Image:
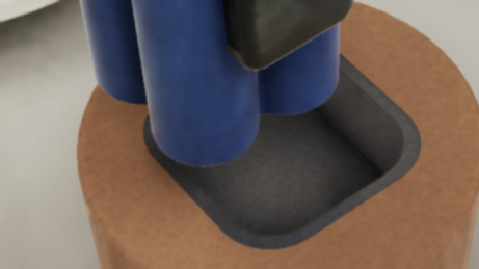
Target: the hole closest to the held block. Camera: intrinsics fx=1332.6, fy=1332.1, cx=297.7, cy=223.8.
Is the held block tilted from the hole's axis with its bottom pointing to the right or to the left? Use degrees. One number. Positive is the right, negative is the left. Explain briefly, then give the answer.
Bottom at (216, 72)
10 mm back along its center line: (212, 32)
If it were straight, that would be at (212, 33)
The difference has a component of 0.0 px to the left
At about 5.87 px/mm, that's 0.0 / 5.87 = 0.0 mm
Its upper end leans asin(0.0 / 10) = 0° that way
Answer: 0
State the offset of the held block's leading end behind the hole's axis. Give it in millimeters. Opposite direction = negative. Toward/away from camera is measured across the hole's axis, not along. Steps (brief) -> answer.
Bottom at (216, 72), hole at (281, 135)
Gap along the axis ≈ 15.0 mm
Pushed straight in, it lands at (221, 126)
Its miss has a component of 12.1 px away from the viewer
Scale that way ≈ 4.18 px/mm
Offset = 12.1 / 4.18 = 2.9 mm
Answer: 2.9
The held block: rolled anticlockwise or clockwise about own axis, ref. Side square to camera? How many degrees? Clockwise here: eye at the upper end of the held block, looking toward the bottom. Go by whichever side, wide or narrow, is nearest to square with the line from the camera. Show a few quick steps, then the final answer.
Across its bottom, its midline runs from (131, 122) to (296, 25)
Square to the camera, that would run from (113, 81) to (318, 64)
So it's rolled about 33° anticlockwise
Answer: Anticlockwise, 33°
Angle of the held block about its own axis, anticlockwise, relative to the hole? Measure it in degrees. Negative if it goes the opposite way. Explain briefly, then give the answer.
Across its bottom, its midline runs from (131, 122) to (296, 25)
Matched to the hole, that would run from (131, 121) to (296, 26)
So it's rolled about 1° anticlockwise
Answer: 1
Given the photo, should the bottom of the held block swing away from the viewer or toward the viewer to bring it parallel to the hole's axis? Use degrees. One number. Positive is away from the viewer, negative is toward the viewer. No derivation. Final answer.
1
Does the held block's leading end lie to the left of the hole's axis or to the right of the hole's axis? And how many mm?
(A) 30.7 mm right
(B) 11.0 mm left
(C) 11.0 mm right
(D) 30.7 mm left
B
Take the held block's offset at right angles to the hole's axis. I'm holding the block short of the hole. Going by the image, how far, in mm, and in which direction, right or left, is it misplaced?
11.0 mm, left
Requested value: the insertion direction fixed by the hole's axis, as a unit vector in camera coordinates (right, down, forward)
[0.01, 0.58, 0.82]
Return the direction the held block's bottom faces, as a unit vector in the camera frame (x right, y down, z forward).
[0.01, 0.59, 0.81]
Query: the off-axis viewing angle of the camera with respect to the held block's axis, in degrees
43°
